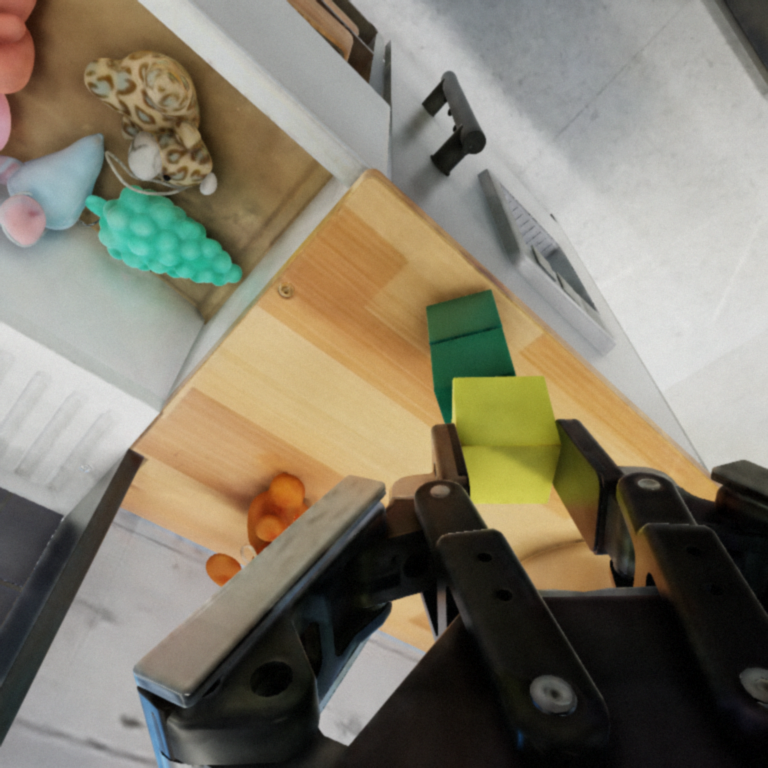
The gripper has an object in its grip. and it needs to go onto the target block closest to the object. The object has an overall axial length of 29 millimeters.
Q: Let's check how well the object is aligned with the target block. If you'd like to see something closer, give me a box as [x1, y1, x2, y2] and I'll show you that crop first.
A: [350, 270, 600, 520]
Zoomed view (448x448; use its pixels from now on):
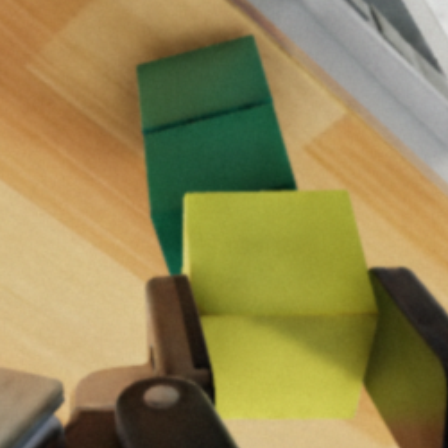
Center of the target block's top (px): (236, 254)
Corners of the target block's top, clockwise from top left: (148, 217), (296, 182), (320, 289), (183, 318)
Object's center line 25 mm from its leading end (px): (275, 350)
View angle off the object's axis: 46°
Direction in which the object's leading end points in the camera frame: [0.04, -0.69, 0.73]
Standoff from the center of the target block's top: 9.4 mm
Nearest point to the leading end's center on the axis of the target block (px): (243, 285)
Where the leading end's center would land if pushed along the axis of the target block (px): (253, 214)
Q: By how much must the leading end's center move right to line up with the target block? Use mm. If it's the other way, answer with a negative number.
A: -4.8
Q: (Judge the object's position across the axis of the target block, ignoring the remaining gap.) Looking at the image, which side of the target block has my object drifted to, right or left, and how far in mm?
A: Right, 4.8 mm
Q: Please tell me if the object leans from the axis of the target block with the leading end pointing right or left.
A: Right
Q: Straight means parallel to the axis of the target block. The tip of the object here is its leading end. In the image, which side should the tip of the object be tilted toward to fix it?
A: Left
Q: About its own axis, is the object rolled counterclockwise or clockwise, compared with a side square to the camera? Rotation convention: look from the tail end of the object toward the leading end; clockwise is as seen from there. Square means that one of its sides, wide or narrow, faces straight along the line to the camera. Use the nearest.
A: Clockwise
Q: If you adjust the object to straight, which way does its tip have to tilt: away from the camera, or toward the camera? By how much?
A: Away from the camera, 4 degrees
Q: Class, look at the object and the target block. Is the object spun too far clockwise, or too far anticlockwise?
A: clockwise
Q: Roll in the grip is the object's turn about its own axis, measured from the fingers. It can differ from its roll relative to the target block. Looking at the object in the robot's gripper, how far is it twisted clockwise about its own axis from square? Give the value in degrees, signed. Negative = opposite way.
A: -1
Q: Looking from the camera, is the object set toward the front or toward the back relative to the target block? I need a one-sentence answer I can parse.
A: It is set toward the front.
